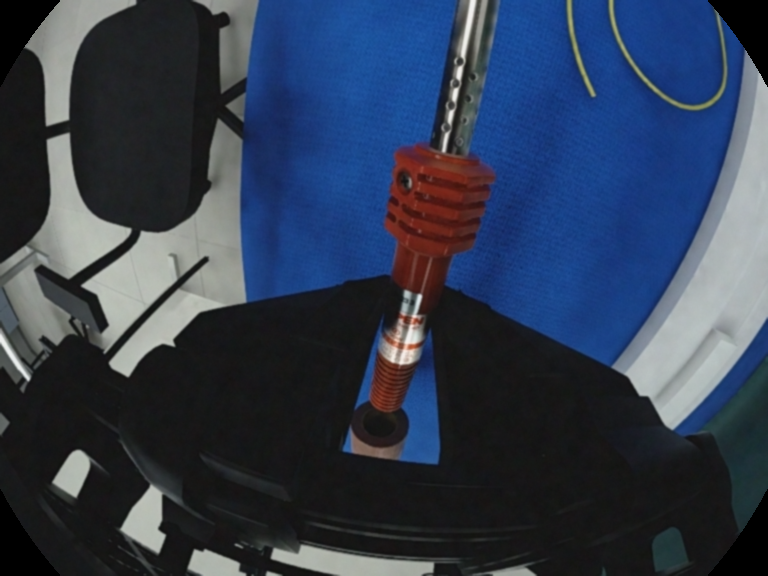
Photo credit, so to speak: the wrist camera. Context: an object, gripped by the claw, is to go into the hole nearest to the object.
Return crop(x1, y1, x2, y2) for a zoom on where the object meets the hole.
crop(280, 270, 510, 500)
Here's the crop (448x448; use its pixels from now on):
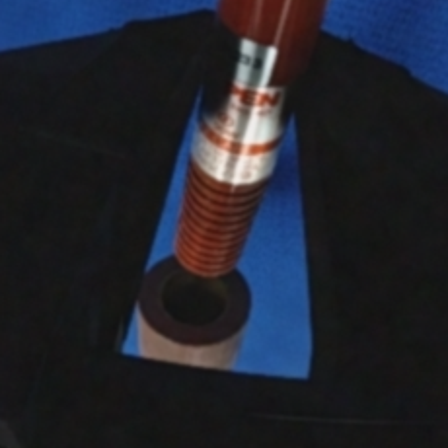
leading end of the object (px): [207, 248]
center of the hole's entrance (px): [194, 296]
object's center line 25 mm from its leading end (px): [223, 190]
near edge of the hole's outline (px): [191, 324]
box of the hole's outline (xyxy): [161, 269, 227, 324]
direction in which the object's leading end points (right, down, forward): [-0.13, 0.77, 0.62]
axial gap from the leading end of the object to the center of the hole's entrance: 24.2 mm
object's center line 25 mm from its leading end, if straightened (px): [215, 181]
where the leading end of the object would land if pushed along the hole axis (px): [201, 297]
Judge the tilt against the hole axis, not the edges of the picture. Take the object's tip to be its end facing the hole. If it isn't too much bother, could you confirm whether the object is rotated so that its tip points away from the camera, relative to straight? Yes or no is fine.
Yes
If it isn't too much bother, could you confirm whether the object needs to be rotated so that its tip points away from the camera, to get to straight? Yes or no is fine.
No
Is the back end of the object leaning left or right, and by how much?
Right, 4.3°
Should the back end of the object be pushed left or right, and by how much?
Left, 4.3°
